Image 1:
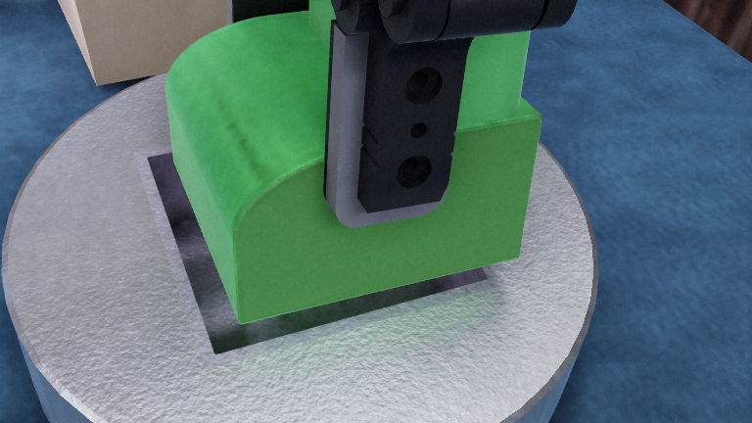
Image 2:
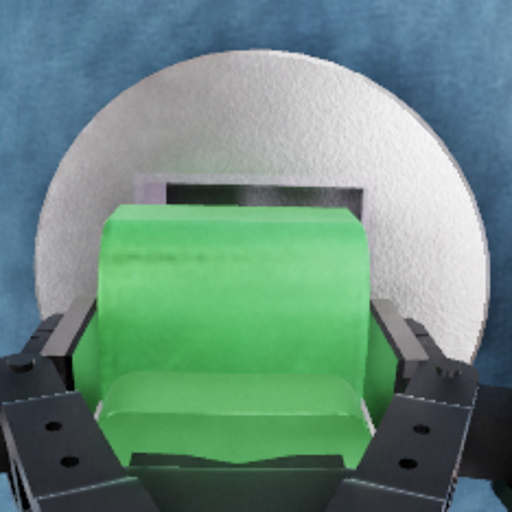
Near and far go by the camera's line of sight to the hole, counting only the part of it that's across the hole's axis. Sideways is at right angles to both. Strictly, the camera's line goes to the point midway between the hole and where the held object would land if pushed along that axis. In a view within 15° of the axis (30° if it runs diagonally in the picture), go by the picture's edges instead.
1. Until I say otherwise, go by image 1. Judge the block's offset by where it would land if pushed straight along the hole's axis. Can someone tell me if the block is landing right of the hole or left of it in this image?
It's landing right of it.
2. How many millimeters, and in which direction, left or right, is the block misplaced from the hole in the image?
5.9 mm, right
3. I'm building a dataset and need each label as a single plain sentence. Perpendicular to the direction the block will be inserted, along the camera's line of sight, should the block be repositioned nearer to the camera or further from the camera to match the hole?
It should be repositioned further from the camera.
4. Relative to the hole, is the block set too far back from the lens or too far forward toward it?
Too far forward toward the lens, 2.9 mm.
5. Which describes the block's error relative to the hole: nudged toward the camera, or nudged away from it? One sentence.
It's nudged toward the camera.
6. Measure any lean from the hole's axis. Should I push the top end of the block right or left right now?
Right
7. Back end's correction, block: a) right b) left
a
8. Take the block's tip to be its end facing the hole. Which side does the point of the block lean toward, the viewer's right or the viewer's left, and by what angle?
The viewer's right, 2°
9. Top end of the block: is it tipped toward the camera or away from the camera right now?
away
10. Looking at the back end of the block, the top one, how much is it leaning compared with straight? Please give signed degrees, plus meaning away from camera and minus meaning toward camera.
+9°
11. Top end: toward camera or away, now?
away
